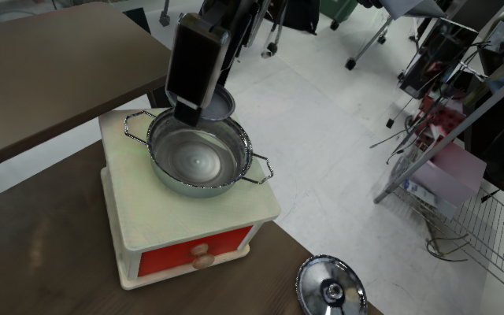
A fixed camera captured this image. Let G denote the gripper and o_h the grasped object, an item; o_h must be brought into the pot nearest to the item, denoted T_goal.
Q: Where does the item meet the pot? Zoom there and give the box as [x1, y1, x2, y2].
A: [90, 20, 310, 240]
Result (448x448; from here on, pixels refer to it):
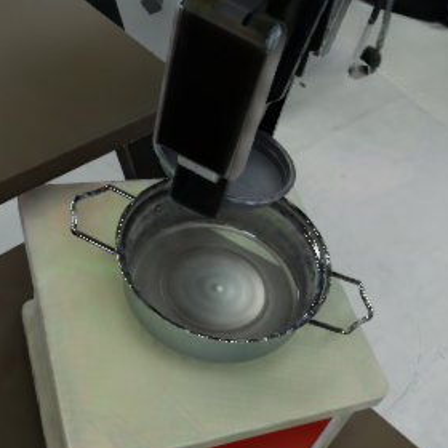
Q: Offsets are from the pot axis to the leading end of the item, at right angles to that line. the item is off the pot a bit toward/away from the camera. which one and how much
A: away, 30.4 mm
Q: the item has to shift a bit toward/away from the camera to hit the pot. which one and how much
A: toward, 30.4 mm
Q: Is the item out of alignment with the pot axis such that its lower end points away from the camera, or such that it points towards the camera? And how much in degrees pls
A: 7.9° towards
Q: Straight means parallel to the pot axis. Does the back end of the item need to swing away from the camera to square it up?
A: No
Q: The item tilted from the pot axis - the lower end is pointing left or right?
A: left
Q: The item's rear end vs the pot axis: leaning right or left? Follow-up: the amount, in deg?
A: 2.3° right
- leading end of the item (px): x=222, y=168
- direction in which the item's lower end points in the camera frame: [-0.37, 0.69, 0.63]
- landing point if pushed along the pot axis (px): x=214, y=197
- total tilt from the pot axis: 8.2°
